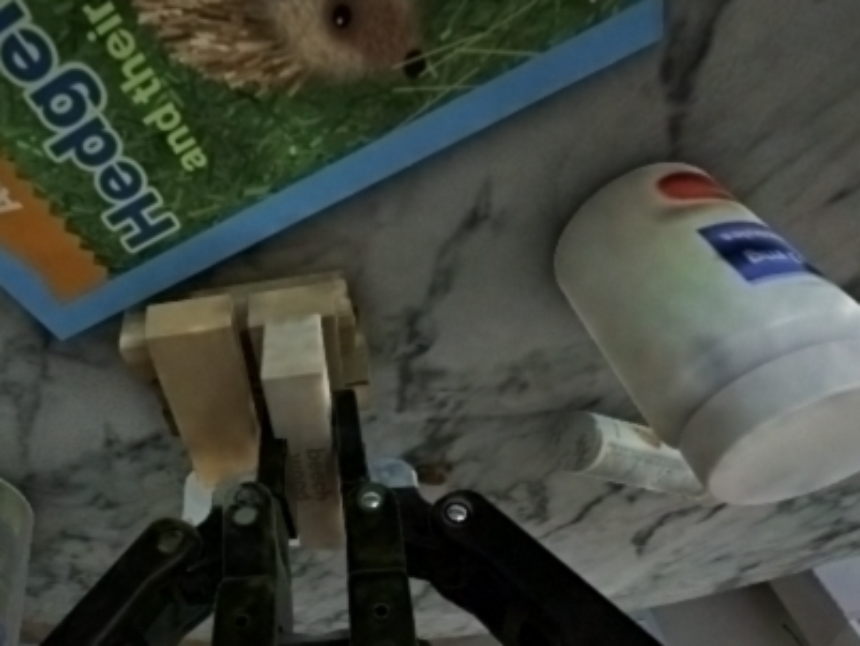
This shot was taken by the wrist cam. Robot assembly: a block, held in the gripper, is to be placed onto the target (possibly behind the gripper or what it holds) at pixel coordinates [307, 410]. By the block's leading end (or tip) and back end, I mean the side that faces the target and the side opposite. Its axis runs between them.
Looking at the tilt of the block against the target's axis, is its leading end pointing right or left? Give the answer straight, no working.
Right

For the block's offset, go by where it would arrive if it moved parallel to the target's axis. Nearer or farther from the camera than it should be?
nearer

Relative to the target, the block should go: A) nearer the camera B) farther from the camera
B

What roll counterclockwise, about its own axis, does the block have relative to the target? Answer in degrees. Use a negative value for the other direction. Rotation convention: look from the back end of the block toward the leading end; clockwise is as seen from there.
+1

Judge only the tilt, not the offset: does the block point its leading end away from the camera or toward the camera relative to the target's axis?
Away

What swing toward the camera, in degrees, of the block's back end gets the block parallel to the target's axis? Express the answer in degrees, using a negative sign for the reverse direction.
-6
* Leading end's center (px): (308, 416)
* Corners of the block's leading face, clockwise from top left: (263, 318), (319, 312), (343, 489), (301, 493)
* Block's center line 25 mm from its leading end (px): (309, 475)
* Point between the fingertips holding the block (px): (312, 416)
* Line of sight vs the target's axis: 47°
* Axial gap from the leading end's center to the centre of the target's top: 7 mm
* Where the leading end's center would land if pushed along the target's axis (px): (306, 400)
